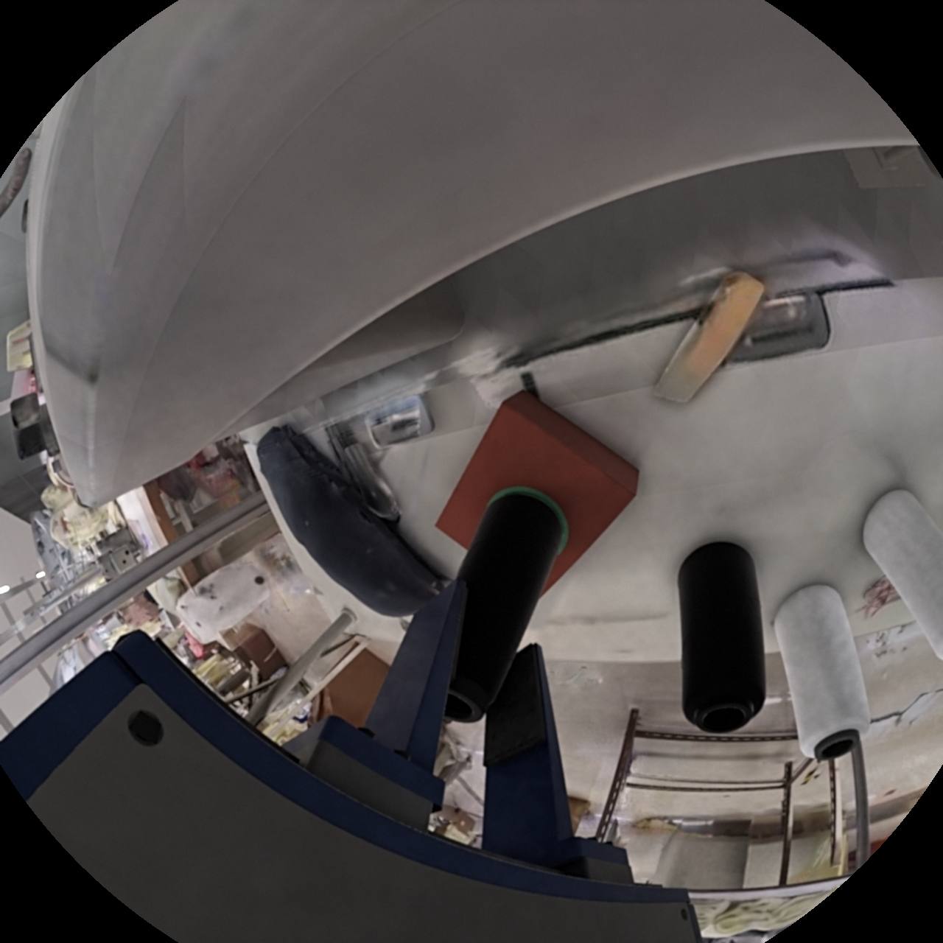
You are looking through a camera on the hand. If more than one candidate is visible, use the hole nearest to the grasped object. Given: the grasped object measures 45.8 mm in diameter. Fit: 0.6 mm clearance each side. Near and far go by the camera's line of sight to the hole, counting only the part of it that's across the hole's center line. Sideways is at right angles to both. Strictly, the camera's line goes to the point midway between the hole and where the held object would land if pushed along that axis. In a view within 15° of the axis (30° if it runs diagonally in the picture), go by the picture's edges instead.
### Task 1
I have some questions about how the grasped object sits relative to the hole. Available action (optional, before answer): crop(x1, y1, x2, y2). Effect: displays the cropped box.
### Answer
crop(280, 300, 690, 710)
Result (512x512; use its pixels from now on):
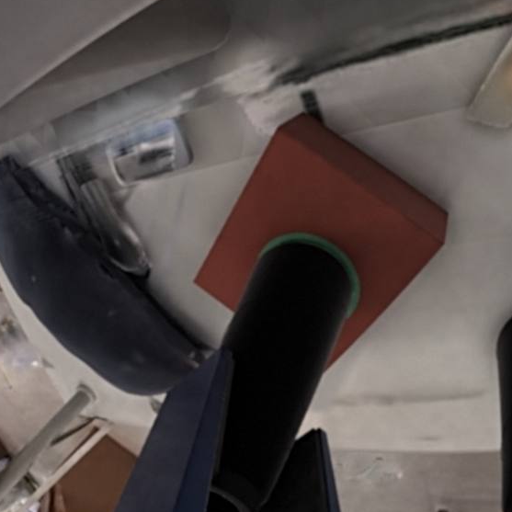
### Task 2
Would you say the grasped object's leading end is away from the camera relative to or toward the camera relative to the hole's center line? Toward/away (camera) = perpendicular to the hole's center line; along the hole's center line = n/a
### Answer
toward
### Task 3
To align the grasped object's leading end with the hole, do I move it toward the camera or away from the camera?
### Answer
away
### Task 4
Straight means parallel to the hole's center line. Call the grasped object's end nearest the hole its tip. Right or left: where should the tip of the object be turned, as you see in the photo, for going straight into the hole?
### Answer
right
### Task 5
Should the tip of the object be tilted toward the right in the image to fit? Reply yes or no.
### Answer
yes
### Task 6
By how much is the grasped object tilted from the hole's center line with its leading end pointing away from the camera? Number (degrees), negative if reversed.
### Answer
0
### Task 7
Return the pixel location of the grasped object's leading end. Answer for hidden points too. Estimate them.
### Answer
(303, 282)
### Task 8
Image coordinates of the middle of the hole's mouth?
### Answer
(306, 283)
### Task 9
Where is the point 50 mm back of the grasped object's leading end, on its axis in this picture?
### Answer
(272, 357)
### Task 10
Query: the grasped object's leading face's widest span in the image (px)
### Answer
96 px
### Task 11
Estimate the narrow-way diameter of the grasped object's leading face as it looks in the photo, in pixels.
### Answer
77 px
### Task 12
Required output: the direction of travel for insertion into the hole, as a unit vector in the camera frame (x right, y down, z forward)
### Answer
[0.44, -0.38, 0.81]
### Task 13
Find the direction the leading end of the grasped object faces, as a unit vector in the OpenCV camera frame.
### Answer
[0.34, -0.44, 0.83]
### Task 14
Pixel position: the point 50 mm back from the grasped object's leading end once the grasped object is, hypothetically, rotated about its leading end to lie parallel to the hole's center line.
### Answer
(258, 349)
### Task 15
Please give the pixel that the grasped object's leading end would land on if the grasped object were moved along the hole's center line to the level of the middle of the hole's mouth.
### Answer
(311, 271)
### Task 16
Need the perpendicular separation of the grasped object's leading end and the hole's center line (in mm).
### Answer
8 mm
